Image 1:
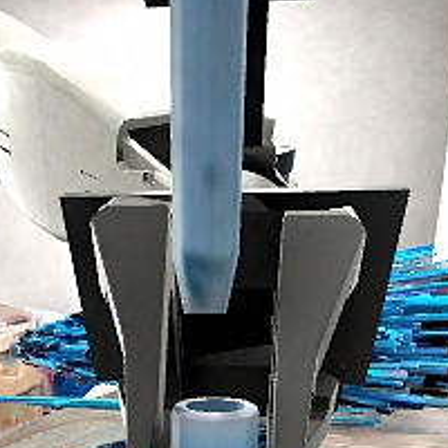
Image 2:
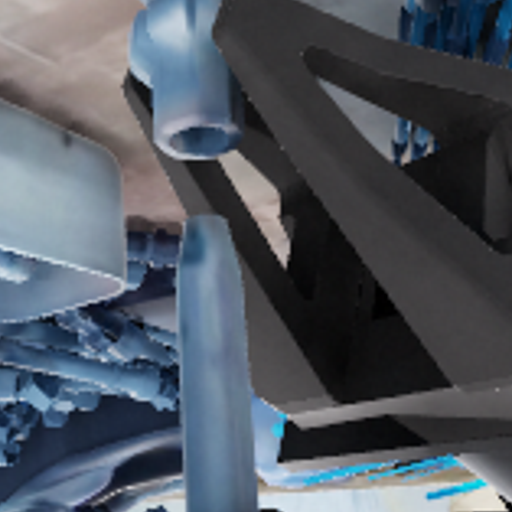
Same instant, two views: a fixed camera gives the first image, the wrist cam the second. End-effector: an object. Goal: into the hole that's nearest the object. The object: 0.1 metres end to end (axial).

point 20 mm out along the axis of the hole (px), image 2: (206, 252)
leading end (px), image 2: (204, 221)
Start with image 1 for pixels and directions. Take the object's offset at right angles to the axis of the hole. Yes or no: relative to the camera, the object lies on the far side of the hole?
No
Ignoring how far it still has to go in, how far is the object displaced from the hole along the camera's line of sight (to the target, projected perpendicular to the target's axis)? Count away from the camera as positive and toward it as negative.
-1.6 mm
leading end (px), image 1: (205, 312)
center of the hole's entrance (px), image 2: (199, 140)
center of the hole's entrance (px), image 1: (215, 405)
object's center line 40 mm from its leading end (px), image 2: (220, 479)
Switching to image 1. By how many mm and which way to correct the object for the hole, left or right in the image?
1.8 mm right
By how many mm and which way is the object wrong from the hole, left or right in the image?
1.8 mm left
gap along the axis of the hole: 15.7 mm
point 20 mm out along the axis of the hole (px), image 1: (216, 284)
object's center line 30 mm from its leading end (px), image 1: (207, 96)
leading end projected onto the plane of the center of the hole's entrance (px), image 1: (204, 407)
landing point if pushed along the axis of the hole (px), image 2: (199, 134)
